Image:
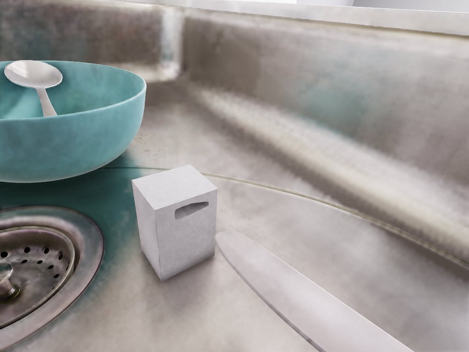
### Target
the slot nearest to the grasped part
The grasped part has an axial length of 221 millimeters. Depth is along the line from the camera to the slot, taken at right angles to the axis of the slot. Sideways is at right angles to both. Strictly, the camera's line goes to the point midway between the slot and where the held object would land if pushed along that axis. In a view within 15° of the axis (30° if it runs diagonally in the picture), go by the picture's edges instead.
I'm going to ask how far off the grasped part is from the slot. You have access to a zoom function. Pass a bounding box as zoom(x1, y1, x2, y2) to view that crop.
zoom(110, 172, 290, 352)
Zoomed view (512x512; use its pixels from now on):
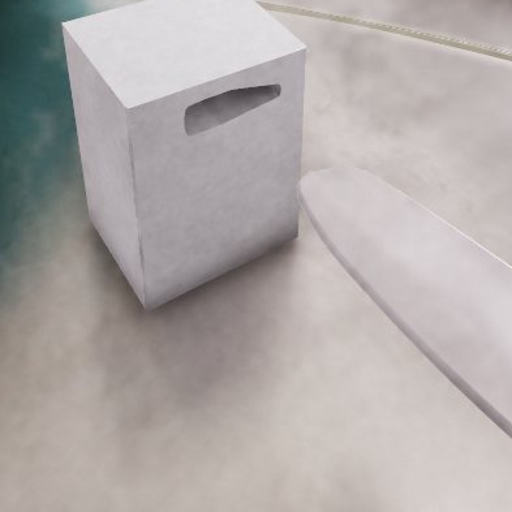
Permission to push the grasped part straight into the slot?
Not yet. Tilt the grasped part's tail end 6.5° left and 8.8° farther from the camera, pivoting on its leading end. Then slide it straight in.
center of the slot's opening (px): (234, 104)
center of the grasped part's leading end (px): (311, 173)
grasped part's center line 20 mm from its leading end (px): (392, 233)
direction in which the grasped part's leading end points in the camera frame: [-0.61, -0.28, 0.75]
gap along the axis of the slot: 24.4 mm
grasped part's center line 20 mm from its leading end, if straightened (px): (389, 254)
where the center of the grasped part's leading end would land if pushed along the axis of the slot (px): (236, 93)
